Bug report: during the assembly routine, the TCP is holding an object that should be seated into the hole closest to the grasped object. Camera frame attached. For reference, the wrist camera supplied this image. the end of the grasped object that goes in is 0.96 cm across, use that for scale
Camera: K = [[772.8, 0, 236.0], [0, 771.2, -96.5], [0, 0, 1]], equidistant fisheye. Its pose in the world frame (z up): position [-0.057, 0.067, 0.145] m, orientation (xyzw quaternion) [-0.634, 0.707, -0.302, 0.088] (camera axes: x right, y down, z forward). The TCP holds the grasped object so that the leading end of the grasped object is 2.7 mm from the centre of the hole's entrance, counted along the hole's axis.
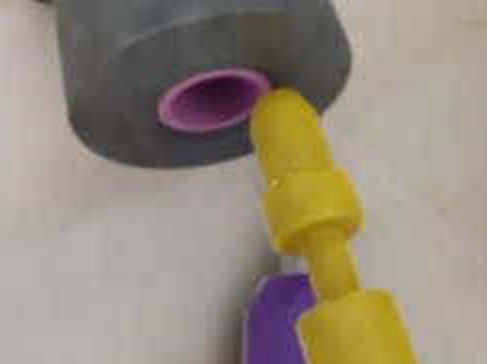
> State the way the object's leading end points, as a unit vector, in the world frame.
[0.95, -0.04, -0.32]
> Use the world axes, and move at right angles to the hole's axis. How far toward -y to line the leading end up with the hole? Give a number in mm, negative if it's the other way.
-5.9
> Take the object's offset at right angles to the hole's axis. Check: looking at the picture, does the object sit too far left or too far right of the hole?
Too far right
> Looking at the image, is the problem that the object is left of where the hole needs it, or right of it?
It's right of it.
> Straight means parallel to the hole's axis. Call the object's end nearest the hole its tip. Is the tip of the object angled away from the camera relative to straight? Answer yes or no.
yes
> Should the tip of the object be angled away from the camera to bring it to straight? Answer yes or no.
no
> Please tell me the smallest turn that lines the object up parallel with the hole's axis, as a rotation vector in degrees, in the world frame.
[1, -5, 2]
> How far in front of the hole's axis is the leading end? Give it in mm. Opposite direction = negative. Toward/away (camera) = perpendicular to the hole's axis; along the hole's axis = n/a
0.9
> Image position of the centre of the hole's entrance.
[214, 102]
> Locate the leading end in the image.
[276, 101]
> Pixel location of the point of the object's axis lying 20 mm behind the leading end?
[327, 259]
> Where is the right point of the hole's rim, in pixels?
[259, 89]
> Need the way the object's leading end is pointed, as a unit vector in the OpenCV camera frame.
[-0.22, -0.63, 0.75]
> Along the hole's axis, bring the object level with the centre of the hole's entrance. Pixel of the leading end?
[269, 81]
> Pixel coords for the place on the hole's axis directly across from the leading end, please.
[219, 121]
